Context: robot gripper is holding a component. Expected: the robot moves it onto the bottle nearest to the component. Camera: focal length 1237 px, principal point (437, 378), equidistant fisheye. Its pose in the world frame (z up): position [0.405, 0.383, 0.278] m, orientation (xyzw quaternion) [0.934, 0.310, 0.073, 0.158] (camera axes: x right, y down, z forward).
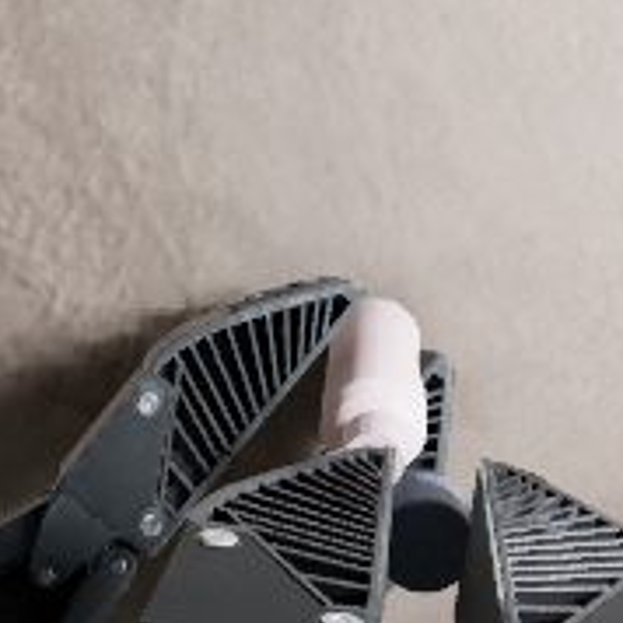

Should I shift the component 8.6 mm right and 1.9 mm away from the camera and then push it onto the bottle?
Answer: Not yet. That move goes the wrong way. Swing the component's tail end 7.5° away from the camera, pivoting on its leading end. Move the component 8.6 mm left and 1.9 mm away from the camera. Then guide it straight on.

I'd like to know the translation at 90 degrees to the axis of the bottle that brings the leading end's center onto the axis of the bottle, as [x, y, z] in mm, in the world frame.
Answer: [-5.6, -6.7, 0.0]

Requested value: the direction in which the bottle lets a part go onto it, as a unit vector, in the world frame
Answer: [0.00, 0.00, -1.00]

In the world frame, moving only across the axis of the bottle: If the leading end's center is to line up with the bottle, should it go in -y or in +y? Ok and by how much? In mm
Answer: 6.7 mm -y
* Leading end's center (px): (423, 516)
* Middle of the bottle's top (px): (372, 462)
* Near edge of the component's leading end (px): (423, 471)
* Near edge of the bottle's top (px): (371, 433)
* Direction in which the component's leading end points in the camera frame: [-0.02, -0.22, 0.98]
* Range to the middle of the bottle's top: 22.4 cm
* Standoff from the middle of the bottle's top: 26.2 mm
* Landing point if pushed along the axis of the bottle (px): (419, 452)
